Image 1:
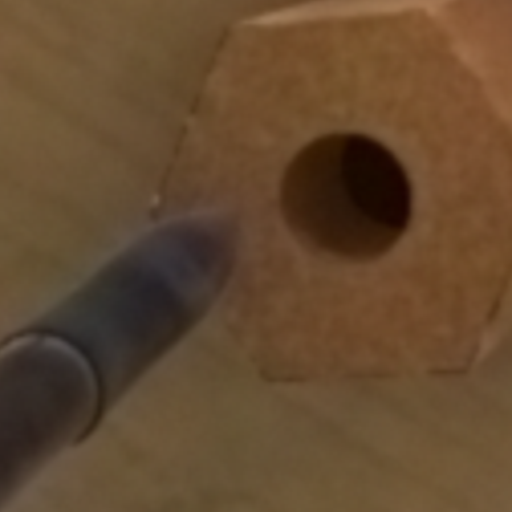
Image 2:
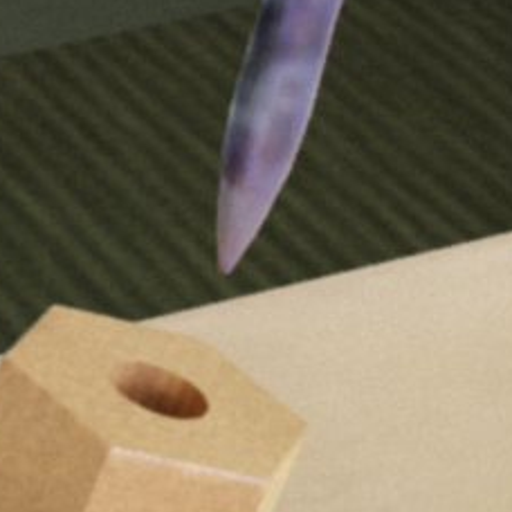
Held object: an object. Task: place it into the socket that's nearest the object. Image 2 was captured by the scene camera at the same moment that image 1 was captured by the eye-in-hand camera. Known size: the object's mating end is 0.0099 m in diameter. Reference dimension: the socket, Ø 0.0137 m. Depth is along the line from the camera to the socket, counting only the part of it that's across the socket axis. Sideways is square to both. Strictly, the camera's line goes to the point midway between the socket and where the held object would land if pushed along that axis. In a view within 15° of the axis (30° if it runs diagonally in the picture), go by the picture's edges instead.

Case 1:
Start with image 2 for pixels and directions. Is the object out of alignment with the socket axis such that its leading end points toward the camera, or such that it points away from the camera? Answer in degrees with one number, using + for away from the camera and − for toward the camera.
0
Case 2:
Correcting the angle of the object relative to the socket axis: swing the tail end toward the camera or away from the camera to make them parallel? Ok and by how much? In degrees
0 degrees
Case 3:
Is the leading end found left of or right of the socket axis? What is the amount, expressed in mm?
1.9 mm right
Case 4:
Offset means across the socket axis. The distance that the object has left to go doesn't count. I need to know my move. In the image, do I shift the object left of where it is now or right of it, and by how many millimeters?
Left of it, 1.9 mm
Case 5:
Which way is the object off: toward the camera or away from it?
Away from the camera, 6.2 mm.
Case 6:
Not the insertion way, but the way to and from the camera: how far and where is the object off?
6.2 mm too far from the camera
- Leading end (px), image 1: (234, 218)
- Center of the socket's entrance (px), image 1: (345, 199)
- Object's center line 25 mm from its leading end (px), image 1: (149, 294)
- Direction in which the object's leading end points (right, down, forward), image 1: [0.28, -0.23, 0.93]
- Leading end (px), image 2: (224, 271)
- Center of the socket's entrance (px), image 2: (158, 390)
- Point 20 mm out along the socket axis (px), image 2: (214, 253)
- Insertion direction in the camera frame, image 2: [-0.34, 0.86, 0.38]
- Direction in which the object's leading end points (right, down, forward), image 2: [-0.25, 0.90, 0.37]
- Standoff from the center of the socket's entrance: 15.8 mm
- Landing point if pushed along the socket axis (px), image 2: (180, 377)
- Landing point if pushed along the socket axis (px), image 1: (282, 192)
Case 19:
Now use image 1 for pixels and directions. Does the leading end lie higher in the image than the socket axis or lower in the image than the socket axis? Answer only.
Higher
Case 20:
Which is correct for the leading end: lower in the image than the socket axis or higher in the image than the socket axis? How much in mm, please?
3.6 mm higher
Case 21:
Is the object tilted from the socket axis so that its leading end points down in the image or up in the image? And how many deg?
5 degrees up
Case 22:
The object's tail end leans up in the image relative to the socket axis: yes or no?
No
